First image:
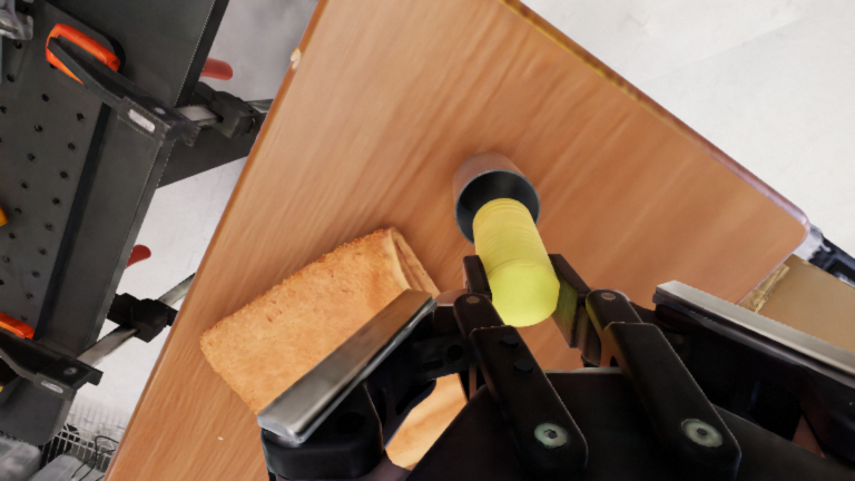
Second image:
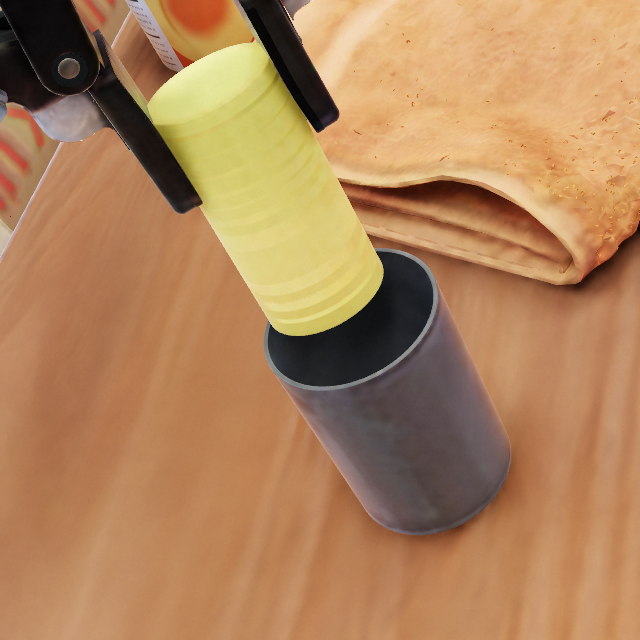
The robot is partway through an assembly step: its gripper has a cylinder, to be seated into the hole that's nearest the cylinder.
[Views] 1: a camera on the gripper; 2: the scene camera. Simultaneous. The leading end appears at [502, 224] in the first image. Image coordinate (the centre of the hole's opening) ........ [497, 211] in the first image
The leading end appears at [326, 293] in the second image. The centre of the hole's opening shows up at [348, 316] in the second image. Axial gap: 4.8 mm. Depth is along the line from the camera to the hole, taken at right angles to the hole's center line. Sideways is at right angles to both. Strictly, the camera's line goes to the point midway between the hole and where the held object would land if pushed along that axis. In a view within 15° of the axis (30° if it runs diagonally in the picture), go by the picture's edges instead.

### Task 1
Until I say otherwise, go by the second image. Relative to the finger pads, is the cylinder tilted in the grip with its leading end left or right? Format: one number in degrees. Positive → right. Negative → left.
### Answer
-2
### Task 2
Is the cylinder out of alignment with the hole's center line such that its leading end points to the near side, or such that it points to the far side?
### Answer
Near side
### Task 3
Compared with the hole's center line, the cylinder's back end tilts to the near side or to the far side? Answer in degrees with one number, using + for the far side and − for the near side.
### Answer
9
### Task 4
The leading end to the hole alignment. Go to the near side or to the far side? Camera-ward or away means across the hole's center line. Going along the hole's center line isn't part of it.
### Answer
Near side
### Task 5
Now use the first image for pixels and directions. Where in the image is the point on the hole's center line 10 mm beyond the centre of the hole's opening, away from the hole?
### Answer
[499, 217]
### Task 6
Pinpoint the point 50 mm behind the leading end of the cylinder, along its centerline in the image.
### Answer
[517, 282]
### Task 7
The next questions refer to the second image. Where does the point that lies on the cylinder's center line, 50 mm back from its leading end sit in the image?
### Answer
[227, 118]
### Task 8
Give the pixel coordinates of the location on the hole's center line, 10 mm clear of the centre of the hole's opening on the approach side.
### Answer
[332, 287]
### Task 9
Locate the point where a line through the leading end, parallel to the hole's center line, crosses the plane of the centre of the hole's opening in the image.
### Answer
[333, 306]
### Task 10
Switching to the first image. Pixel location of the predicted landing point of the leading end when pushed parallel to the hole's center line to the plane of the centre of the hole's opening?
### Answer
[500, 221]
